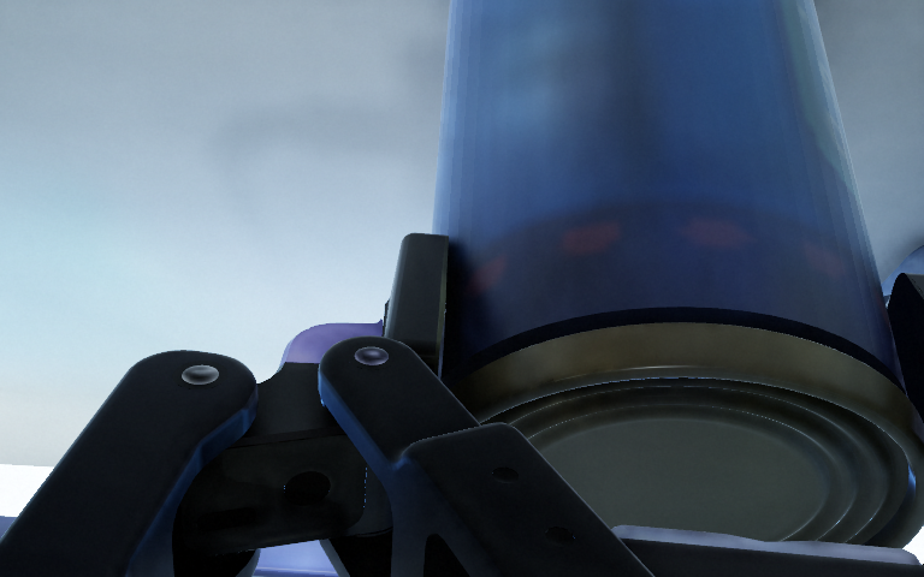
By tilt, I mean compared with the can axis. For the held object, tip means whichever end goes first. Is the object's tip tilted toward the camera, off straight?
No.
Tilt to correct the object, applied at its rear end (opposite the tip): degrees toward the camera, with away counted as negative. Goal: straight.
-4°
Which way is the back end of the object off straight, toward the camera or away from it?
Toward the camera, by 4°.
